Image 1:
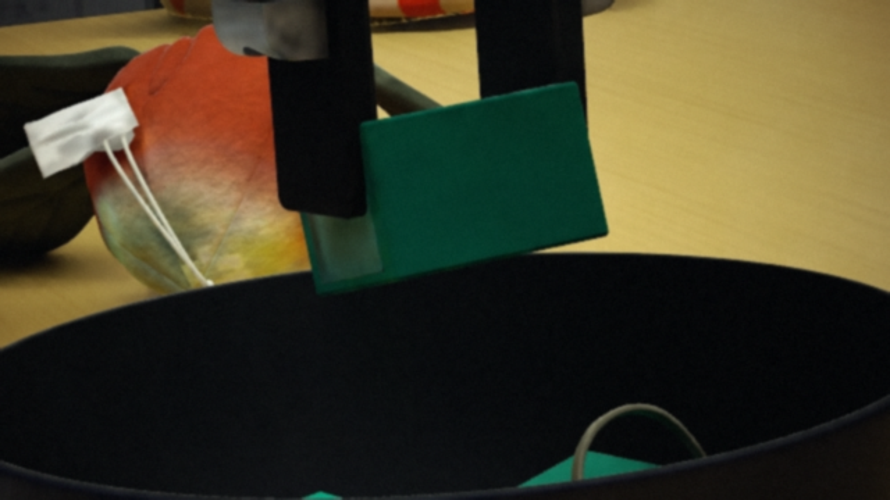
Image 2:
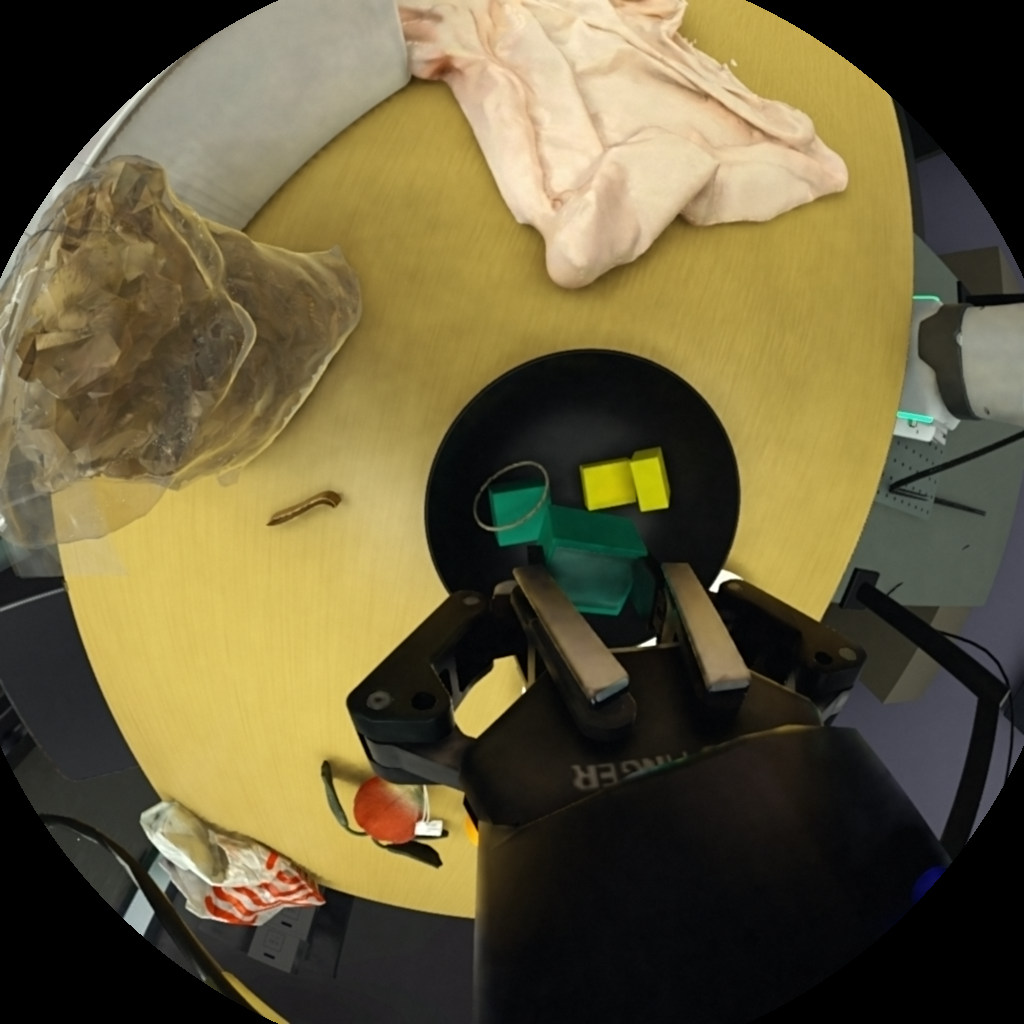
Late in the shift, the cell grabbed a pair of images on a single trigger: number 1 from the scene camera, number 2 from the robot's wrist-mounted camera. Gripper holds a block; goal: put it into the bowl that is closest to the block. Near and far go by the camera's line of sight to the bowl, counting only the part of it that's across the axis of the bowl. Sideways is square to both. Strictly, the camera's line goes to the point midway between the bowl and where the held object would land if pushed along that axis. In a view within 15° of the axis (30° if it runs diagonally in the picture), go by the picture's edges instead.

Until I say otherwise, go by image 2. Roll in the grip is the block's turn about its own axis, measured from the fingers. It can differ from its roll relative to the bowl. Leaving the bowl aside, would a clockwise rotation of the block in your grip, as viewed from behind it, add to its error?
Yes
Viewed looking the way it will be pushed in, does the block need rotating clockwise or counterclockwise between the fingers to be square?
counterclockwise
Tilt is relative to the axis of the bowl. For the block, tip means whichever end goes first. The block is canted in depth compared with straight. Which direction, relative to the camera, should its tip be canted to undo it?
Away from the camera
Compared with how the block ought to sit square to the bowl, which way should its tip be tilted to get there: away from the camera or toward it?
Away from the camera
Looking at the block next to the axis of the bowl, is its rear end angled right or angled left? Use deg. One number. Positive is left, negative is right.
+8
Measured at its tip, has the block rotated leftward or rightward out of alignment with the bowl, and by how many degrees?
Rightward, 8°
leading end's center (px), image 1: (461, 267)
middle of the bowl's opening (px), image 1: (438, 359)
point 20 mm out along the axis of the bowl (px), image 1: (430, 243)
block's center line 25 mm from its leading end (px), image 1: (431, 124)
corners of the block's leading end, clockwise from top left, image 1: (316, 298), (523, 253), (611, 235), (395, 282)
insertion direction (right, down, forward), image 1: [0.07, 0.98, 0.20]
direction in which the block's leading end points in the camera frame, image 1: [0.21, 0.98, 0.00]
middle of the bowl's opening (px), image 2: (595, 523)
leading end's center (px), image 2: (579, 543)
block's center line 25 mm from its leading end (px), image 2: (588, 578)
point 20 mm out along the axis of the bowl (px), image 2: (604, 537)
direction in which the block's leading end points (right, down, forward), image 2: [0.00, -0.52, 0.86]
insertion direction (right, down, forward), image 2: [-0.01, -0.29, 0.96]
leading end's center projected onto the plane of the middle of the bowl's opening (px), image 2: (575, 533)
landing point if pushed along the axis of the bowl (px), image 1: (467, 343)
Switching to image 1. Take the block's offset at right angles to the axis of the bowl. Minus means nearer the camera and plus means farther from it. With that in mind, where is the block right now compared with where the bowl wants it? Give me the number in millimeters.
+10.2 mm
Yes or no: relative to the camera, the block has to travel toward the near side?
Yes
